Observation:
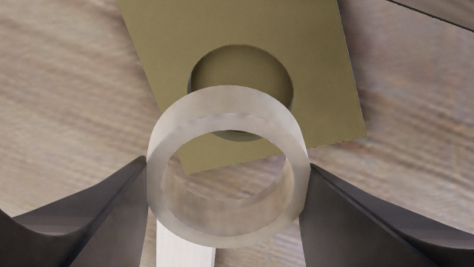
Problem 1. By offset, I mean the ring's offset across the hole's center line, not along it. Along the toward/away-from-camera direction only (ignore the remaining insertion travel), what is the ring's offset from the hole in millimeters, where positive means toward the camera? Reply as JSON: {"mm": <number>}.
{"mm": 24.0}
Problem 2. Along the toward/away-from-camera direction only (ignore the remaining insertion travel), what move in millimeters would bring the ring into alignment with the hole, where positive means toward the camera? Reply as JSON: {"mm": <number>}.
{"mm": -24.0}
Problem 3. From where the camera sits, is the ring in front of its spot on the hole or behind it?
in front
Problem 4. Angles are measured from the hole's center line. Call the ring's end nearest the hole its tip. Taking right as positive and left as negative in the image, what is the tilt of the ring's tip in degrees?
-9°
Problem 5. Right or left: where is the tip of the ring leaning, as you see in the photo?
left
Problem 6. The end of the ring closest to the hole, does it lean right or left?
It leans left.
